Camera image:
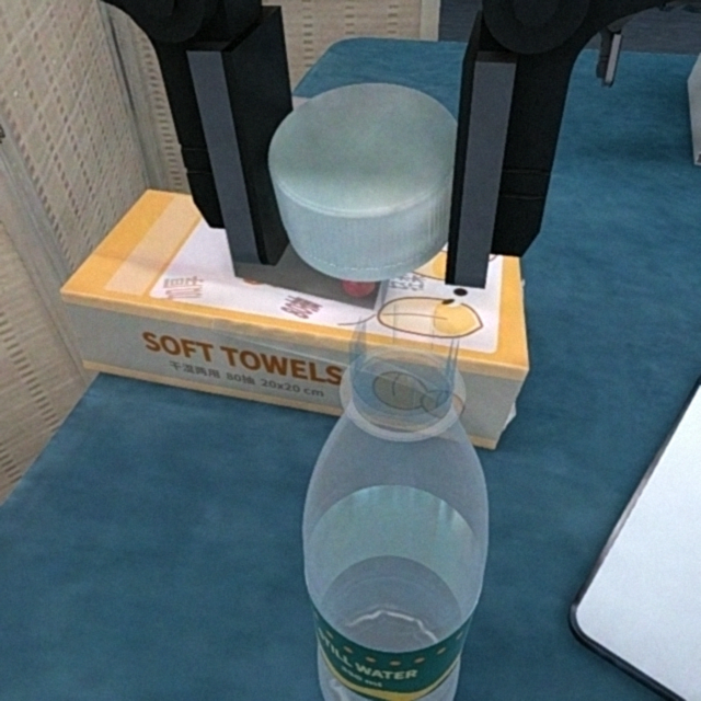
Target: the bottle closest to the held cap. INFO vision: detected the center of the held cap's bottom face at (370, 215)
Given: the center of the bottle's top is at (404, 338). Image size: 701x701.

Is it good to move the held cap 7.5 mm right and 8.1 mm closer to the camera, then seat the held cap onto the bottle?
No. That move goes the wrong way. Tilt the held cap's upper end 3° right and 14° farther from the camera, pivoting on its leading end. Move the held cap 7.5 mm right and 8.1 mm farther from the camera. Then slide it straight on.

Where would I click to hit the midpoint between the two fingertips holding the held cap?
(366, 217)

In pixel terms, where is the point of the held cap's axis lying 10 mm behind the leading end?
(366, 173)

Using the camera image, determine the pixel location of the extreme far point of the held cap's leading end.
(372, 156)

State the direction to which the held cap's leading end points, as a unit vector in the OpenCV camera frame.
[0.09, 0.52, 0.85]

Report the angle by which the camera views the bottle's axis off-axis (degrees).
47

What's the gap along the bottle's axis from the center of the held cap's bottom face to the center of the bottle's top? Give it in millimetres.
37.8 mm

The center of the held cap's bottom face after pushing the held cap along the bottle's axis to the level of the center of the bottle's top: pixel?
(371, 362)

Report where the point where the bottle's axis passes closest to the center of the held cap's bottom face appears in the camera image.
(411, 192)
